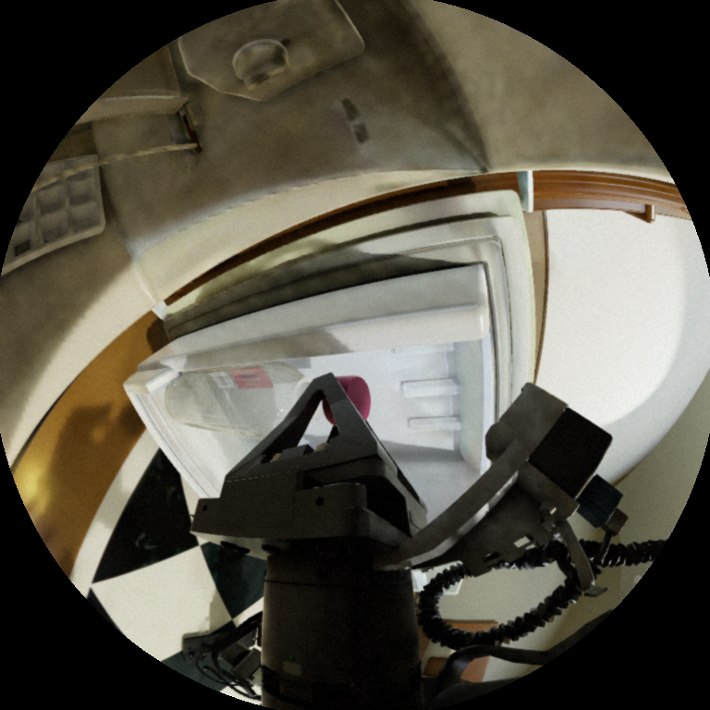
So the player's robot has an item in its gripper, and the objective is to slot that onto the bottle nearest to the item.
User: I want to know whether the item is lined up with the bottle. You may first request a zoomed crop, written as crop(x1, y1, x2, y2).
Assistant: crop(270, 360, 380, 470)
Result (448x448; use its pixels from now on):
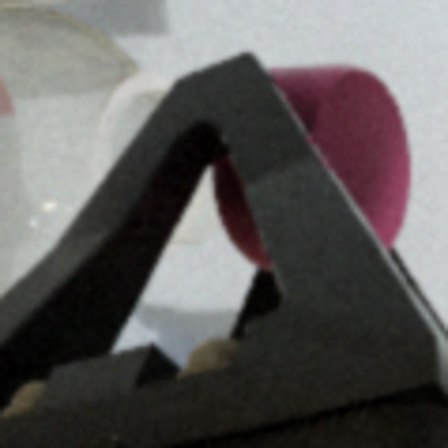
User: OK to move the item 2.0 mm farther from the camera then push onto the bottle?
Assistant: No. Tilt the item's back end 6° farther from the camera, pivoting on its leading end. Then make that move, and push it straight on.
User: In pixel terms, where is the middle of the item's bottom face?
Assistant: x=273, y=169
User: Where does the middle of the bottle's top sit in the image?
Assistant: x=197, y=167
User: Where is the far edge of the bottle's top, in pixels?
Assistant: x=238, y=167
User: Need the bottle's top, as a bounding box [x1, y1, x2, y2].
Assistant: [151, 89, 237, 245]
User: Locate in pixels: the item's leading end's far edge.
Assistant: x=328, y=168
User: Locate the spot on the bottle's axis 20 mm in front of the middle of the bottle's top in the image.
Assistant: x=307, y=166
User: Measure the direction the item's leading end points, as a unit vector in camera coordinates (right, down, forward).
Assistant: [-0.85, 0.11, 0.51]
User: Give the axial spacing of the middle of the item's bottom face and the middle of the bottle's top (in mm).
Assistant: 15.3 mm
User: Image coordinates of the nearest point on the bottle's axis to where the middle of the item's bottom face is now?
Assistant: x=280, y=166
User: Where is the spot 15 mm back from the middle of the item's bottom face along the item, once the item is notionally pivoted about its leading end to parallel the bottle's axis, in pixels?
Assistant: x=363, y=168
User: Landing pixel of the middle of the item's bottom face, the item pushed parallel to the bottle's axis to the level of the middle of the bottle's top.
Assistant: x=190, y=170
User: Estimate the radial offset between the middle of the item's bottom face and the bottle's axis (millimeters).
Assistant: 2.1 mm
